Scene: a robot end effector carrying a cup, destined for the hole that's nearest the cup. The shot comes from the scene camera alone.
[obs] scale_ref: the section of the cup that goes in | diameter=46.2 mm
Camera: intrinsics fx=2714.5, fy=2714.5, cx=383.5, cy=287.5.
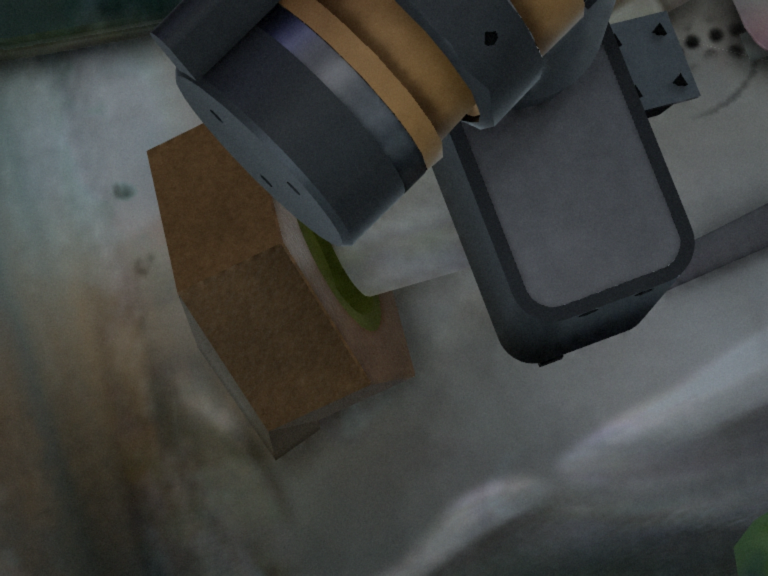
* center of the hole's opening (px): (334, 241)
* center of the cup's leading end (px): (342, 233)
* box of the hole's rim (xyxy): [294, 169, 372, 314]
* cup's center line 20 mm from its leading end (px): (399, 209)
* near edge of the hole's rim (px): (314, 251)
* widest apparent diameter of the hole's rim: 160 px
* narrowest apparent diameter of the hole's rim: 41 px
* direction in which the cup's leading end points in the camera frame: [-0.90, 0.38, 0.21]
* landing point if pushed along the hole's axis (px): (334, 237)
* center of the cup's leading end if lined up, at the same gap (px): (342, 238)
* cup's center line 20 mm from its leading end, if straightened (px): (398, 206)
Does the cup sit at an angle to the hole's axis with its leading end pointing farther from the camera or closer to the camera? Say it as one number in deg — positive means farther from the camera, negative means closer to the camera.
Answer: -2
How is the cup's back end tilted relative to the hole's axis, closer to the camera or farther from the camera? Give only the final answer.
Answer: farther
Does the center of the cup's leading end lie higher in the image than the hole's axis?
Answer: yes
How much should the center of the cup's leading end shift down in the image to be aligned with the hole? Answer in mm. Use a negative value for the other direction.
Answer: +1.3
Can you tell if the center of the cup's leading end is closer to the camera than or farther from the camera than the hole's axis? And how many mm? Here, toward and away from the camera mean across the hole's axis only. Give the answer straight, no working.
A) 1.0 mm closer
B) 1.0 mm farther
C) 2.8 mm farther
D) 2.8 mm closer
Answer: C
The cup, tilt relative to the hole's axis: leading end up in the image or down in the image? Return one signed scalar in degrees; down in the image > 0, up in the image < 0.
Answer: -2
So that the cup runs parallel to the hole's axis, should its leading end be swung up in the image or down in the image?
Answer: down
